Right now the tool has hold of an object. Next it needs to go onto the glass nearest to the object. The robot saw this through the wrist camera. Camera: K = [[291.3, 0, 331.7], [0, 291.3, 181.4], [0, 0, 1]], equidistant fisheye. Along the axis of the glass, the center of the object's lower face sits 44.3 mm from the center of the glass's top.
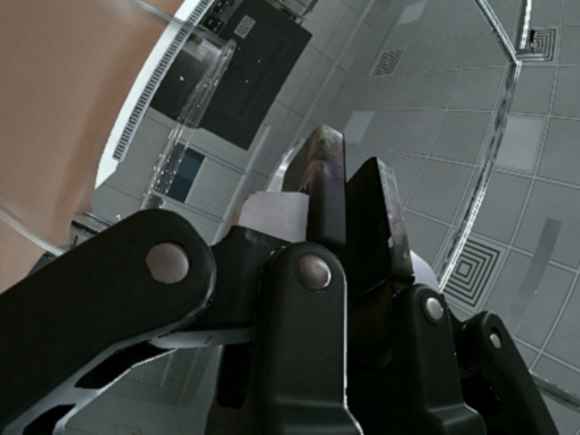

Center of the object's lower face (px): (252, 253)
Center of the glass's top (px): (168, 162)
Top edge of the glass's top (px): (225, 53)
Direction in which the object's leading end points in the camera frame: [-0.86, -0.38, -0.33]
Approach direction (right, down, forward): [-0.74, -0.40, -0.55]
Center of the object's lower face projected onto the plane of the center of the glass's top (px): (148, 214)

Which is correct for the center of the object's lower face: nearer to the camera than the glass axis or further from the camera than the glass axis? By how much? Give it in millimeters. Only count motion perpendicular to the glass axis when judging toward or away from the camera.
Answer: Hard to tell from this view: somewhere between 11.0 mm nearer and 9.0 mm further. A closer look or another angle would help.

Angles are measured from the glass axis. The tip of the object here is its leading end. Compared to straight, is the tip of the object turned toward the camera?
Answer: No

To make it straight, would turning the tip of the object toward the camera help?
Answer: Yes
